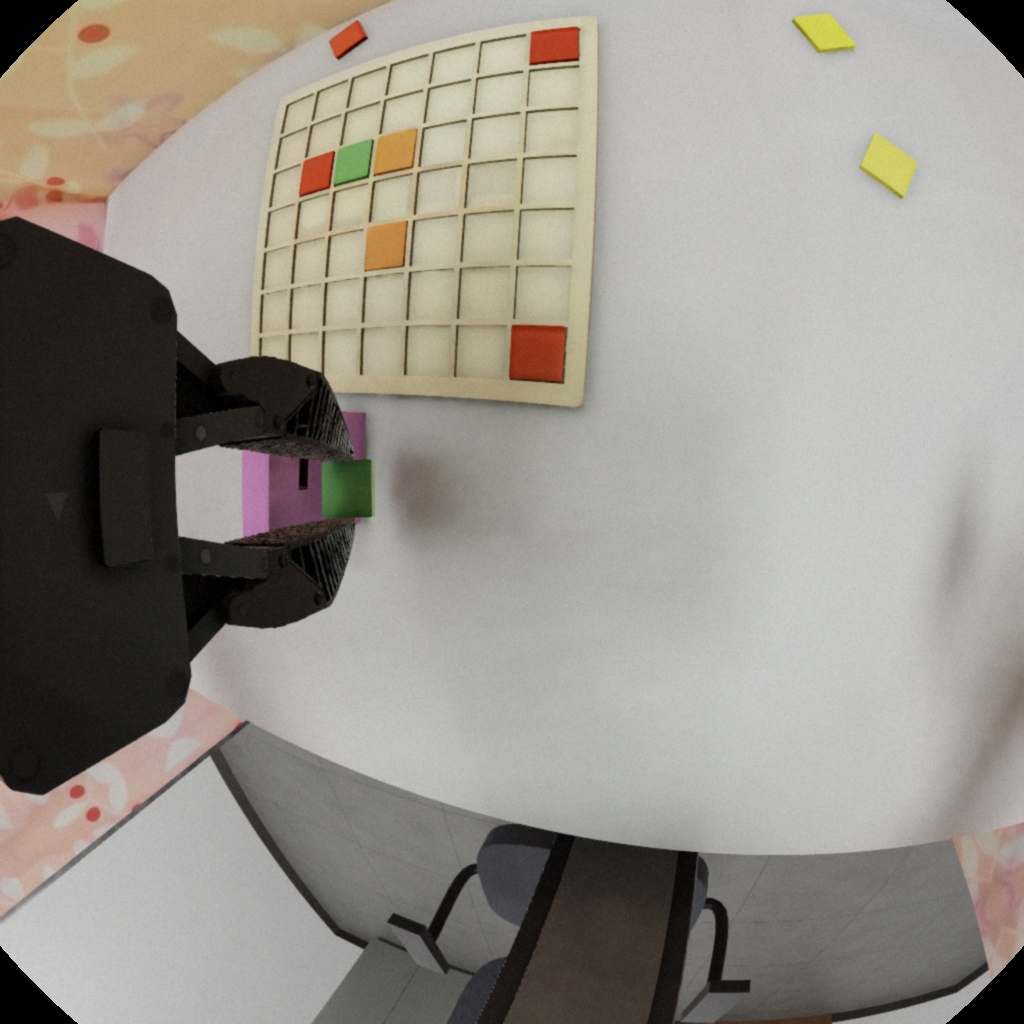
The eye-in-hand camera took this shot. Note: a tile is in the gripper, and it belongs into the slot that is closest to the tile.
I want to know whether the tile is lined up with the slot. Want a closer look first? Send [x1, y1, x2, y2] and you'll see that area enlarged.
[240, 340, 460, 560]
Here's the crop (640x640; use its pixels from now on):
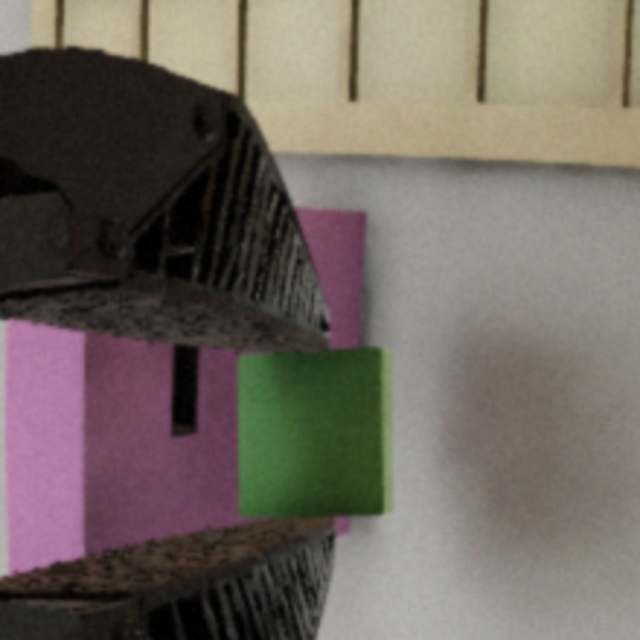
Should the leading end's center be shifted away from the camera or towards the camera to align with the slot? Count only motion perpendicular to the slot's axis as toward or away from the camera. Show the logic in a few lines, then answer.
Leading end at [243, 436], slot at [186, 346]
Gap along the axis ≈ 17.3 mm
Pushed straight in, it lands at [167, 423]
Its miss has a component of 6.7 px towards the camera
Scale that way ≈ 4.08 px/mm
Offset = 6.7 / 4.08 = 1.6 mm
So: Away
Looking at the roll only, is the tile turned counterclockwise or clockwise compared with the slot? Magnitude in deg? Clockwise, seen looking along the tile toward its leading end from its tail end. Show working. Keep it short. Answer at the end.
Across its leading end, its midline runs from [243, 356] to [245, 517]
Matched to the slot, that would run from [238, 356] to [251, 516]
So it's rolled about 8° clockwise
So: Clockwise, 8°
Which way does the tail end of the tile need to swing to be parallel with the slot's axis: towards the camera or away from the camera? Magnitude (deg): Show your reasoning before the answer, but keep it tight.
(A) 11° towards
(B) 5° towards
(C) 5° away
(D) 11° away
If it were straight, the tile would be seen about 49° from end-on
It's seen about 60° from end-on
Its tail end leans 60 - 49 = 11° away from the camera, so its leading end points towards the camera
So: A
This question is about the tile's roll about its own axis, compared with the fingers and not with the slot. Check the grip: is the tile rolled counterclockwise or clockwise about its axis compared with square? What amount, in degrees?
Clockwise, 2°
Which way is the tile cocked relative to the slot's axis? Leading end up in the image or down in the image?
Down
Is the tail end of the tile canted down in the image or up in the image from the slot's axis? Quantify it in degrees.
Up, 10°
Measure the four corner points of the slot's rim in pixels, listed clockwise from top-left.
[178, 263], [202, 263], [195, 426], [172, 430]
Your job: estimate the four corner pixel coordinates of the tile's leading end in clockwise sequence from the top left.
[238, 355], [249, 357], [250, 517], [239, 517]
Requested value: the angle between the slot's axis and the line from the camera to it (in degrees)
46°
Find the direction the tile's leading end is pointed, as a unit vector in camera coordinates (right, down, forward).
[-0.99, 0.02, 0.12]
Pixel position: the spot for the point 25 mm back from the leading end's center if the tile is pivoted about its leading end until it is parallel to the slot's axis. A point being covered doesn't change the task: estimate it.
[368, 458]
